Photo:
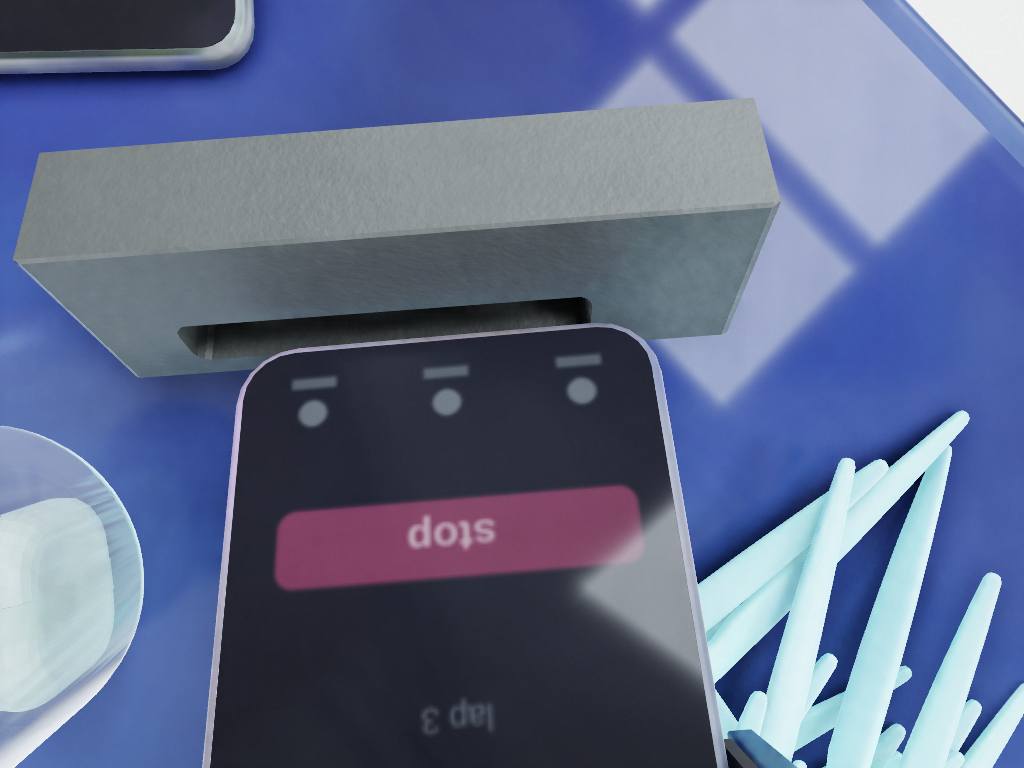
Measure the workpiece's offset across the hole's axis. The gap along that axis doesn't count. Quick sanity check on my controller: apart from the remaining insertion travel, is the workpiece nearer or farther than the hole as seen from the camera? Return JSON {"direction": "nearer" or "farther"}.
{"direction": "nearer"}
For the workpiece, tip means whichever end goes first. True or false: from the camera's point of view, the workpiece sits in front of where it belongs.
True
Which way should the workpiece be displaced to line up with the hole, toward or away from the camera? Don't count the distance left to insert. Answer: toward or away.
away
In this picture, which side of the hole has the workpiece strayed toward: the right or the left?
It has strayed toward the right.
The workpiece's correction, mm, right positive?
-11.6 mm
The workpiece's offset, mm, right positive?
11.6 mm
